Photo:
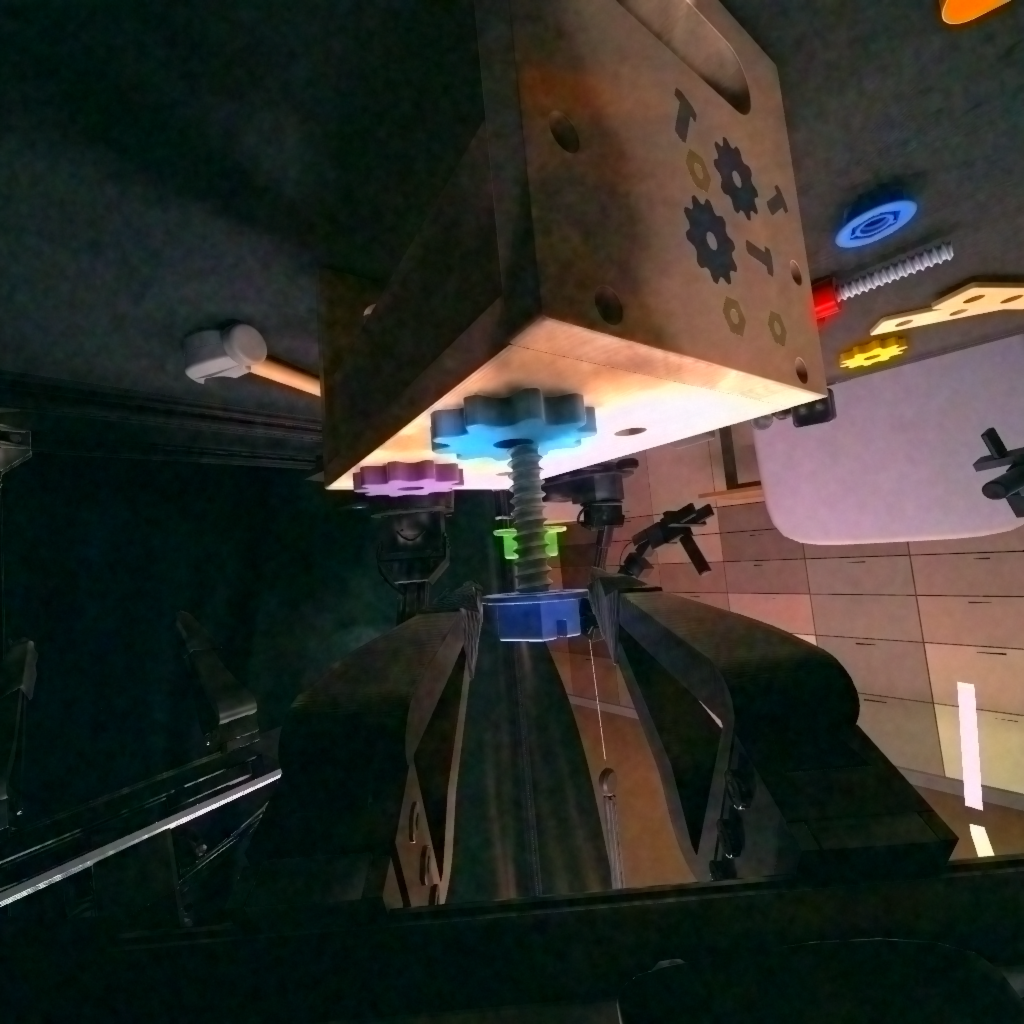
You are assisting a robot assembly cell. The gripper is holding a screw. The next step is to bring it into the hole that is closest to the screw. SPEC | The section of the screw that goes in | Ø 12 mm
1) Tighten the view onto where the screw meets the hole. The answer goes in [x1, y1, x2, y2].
[450, 380, 650, 580]
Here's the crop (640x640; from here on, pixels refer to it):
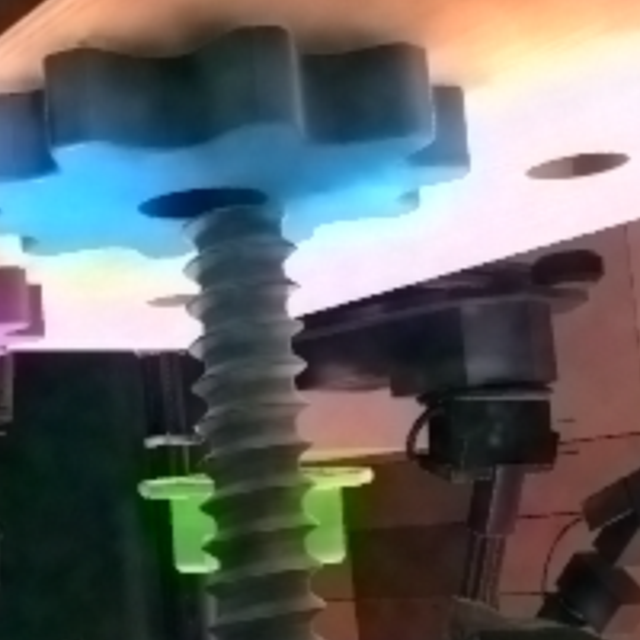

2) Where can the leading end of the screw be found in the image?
(232, 217)

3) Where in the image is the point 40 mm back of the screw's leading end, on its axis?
(261, 611)

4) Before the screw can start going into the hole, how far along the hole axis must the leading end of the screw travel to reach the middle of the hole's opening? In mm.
2 mm

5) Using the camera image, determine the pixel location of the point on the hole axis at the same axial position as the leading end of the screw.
(204, 219)

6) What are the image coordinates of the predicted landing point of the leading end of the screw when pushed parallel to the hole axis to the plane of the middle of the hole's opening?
(231, 201)

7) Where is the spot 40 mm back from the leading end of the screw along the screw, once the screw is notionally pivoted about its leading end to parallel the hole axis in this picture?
(268, 609)

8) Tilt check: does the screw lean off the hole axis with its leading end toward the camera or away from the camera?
Away

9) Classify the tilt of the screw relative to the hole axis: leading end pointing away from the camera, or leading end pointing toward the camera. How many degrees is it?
Away, 4°

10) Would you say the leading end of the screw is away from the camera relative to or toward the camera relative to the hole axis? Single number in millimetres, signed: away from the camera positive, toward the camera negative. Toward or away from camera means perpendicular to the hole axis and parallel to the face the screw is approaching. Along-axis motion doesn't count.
0

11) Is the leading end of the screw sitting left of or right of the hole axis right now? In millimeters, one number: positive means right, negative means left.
3
